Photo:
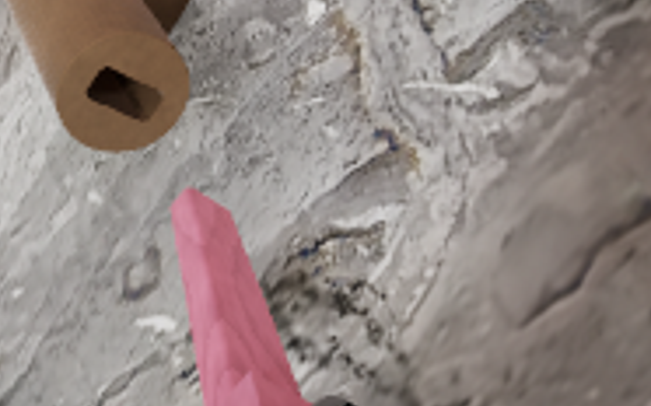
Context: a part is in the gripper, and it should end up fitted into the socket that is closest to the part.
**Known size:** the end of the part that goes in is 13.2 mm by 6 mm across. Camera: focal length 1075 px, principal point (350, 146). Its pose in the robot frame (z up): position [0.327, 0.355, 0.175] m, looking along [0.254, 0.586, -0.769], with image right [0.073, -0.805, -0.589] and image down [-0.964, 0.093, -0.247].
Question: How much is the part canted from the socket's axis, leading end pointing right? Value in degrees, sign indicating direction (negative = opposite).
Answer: +7
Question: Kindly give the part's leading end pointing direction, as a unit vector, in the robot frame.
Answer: [0.62, 0.67, -0.40]
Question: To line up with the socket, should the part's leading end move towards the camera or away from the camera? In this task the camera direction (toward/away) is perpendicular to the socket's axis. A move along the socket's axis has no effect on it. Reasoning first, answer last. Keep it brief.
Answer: Leading end at (199, 209), socket at (125, 95)
Gap along the axis ≈ 31.9 mm
Pushed straight in, it lands at (146, 119)
Its miss has a component of 31.7 px away from the camera
Scale that way ≈ 4.44 px/mm
Offset = 31.7 / 4.44 = 7.1 mm
So: Towards
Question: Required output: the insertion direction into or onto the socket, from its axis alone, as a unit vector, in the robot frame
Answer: [0.64, 0.74, -0.20]
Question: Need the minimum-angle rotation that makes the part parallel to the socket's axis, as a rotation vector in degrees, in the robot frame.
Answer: [9, -8, 1]
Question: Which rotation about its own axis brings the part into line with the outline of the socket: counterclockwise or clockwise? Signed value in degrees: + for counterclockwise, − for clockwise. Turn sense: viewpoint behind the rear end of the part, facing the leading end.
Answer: +5
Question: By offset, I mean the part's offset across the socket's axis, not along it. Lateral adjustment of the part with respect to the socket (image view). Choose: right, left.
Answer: Left
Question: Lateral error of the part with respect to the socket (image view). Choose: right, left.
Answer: Right
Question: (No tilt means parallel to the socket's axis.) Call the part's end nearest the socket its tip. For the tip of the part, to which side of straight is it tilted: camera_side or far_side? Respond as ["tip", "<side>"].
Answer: ["tip", "far_side"]
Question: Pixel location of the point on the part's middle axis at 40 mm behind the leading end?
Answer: (240, 349)
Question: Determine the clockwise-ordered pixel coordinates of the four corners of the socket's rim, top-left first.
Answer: (103, 64), (166, 94), (146, 124), (82, 96)
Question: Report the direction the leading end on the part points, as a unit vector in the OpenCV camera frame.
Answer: [-0.26, -0.43, 0.86]
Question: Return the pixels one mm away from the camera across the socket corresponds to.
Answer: 4.5
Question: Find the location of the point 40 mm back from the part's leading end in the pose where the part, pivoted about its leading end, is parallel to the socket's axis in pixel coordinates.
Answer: (289, 362)
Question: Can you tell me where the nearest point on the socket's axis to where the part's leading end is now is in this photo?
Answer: (177, 184)
